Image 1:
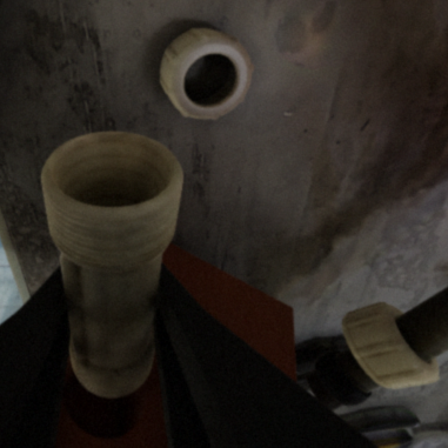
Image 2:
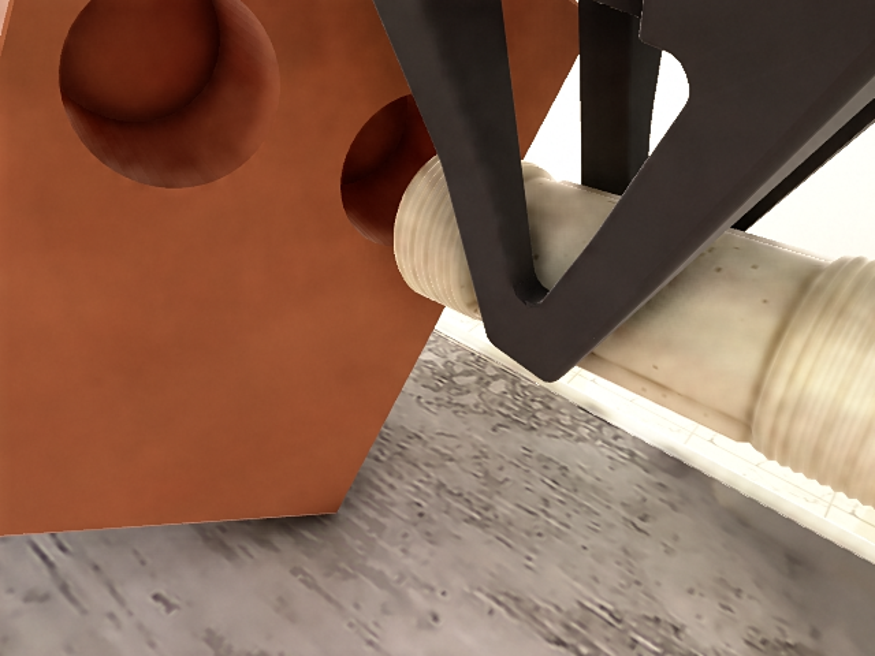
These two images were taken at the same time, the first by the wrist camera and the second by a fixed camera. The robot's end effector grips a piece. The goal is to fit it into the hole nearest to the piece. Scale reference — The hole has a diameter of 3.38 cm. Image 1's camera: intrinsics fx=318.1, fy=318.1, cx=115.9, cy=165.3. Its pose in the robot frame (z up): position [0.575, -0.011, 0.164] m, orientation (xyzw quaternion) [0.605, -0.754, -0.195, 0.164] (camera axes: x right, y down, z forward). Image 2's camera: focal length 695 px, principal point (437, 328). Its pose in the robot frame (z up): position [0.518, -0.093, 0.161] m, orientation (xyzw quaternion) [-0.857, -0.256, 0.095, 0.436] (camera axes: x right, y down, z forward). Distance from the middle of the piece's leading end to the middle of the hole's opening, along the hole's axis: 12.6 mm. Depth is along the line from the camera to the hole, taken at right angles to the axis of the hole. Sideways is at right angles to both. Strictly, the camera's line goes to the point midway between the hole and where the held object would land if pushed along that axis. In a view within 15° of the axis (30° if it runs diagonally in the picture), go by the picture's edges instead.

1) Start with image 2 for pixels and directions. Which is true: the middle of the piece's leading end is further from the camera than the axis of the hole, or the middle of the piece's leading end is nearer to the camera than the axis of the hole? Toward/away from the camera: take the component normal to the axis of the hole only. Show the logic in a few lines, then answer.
Image 2: leading end at (446, 221), hole at (415, 173)
Image 1: leading end at (112, 351), hole at (104, 383)
Let g be the gap along the axis, d the offset away from image 2's camera, and s the offset downward in image 2
s ≈ 3.4 mm
In image 2 it looks 10.6 mm out along the axis: 0.63 g + 0.78 d - 0.01 s = 10.6
In image 1 it looks -2.3 mm across the axis (right is positive): -0.95 d + 0.31 s = -2.3
Solving: g = 12.5 mm, d = 3.5 mm
Answer: Further
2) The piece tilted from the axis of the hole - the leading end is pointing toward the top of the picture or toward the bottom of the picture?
Down
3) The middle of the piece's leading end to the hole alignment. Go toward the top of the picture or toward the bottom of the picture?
Up
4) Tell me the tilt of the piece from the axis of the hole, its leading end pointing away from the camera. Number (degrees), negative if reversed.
-6
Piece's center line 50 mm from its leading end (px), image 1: (112, 269)
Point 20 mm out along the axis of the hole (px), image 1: (118, 354)
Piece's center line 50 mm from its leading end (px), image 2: (676, 308)
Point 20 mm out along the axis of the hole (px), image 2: (467, 215)
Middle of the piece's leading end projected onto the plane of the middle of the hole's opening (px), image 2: (415, 195)
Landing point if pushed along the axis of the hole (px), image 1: (104, 369)
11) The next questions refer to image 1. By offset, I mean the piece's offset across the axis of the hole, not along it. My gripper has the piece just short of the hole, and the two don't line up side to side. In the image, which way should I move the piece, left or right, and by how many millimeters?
Right, 2.3 mm
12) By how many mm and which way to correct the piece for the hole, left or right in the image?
2.3 mm right
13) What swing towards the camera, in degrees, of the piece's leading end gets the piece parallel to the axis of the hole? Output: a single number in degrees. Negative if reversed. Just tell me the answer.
12
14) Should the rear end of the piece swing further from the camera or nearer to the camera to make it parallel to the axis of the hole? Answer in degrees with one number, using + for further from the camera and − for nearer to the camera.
12
